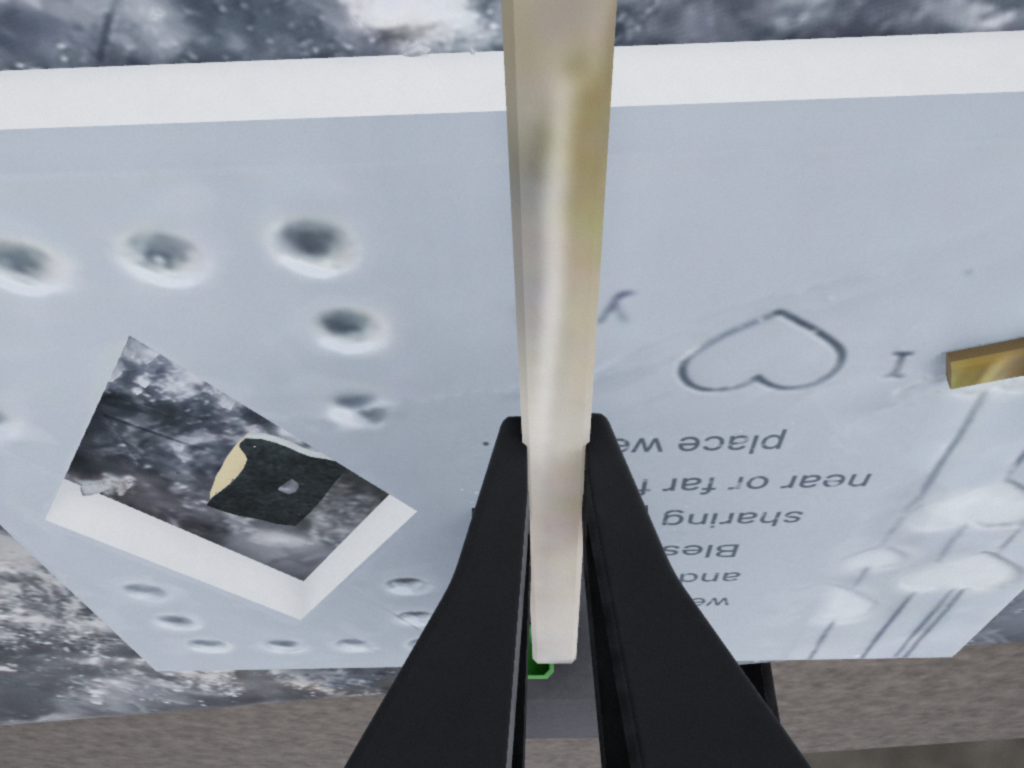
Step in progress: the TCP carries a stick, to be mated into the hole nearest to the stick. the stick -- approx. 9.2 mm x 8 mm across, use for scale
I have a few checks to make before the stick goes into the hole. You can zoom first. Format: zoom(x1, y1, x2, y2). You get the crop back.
zoom(450, 558, 660, 768)
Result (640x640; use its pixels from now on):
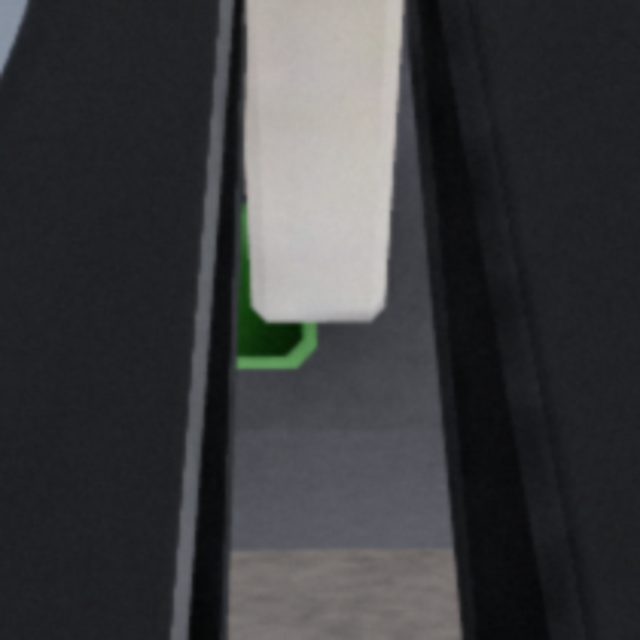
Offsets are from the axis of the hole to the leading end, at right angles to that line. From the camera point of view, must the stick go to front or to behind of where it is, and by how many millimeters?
To behind, 3 mm
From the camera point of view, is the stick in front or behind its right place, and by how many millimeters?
In front, 3 mm
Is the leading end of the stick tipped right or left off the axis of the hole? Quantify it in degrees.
0°
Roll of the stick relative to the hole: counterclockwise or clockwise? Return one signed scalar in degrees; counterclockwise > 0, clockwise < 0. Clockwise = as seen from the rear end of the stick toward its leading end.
-1
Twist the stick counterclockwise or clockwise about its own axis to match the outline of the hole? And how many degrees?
1° counterclockwise
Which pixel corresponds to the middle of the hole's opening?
(221, 284)
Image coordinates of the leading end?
(317, 265)
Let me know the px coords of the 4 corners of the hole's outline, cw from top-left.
(140, 215), (300, 212), (304, 356), (139, 358)
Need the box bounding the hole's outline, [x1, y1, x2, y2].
[139, 212, 304, 358]
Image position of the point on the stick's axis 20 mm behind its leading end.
(318, 155)
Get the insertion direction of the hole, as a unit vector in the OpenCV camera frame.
[0.03, 0.57, 0.82]
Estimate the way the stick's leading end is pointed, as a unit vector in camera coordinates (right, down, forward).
[0.03, 0.58, 0.81]
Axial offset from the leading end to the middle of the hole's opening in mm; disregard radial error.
12 mm
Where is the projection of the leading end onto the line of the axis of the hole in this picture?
(217, 225)
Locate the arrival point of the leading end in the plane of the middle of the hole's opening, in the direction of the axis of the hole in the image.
(316, 322)
